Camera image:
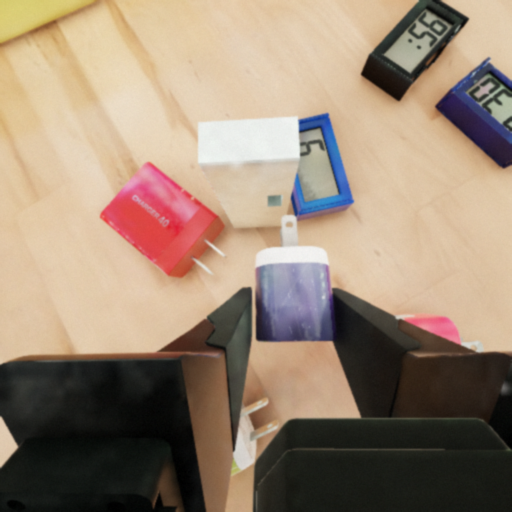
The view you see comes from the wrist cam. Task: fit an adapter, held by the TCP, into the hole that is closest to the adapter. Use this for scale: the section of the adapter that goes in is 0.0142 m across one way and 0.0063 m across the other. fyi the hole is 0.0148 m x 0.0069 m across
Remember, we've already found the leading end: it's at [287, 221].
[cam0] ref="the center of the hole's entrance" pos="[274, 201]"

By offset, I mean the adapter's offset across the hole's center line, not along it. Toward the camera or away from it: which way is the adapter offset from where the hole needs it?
Toward
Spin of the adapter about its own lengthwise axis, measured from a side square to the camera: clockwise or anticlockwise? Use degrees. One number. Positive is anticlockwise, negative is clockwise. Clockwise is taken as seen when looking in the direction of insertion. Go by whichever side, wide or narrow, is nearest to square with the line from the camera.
-6
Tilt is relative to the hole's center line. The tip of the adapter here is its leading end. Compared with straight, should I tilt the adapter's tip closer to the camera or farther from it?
Closer to the camera.
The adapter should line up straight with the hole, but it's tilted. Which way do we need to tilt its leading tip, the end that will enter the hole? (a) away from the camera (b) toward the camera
b
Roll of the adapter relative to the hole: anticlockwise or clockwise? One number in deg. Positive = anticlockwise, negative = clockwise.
-1
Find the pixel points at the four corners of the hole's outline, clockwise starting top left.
[267, 195], [283, 194], [281, 206], [267, 206]
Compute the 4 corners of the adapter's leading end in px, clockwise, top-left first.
[281, 214], [295, 214], [292, 228], [279, 228]
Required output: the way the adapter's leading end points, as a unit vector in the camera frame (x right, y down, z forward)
[-0.01, -0.95, 0.30]
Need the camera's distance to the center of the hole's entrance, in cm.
12.0 cm
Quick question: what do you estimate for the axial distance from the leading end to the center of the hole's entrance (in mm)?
10.9 mm
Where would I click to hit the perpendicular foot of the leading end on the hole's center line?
[275, 223]
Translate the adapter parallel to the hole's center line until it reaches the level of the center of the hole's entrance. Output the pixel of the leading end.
[286, 198]
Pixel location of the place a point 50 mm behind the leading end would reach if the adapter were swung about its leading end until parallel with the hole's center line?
[292, 335]
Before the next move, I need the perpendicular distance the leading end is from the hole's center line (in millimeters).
5.7 mm
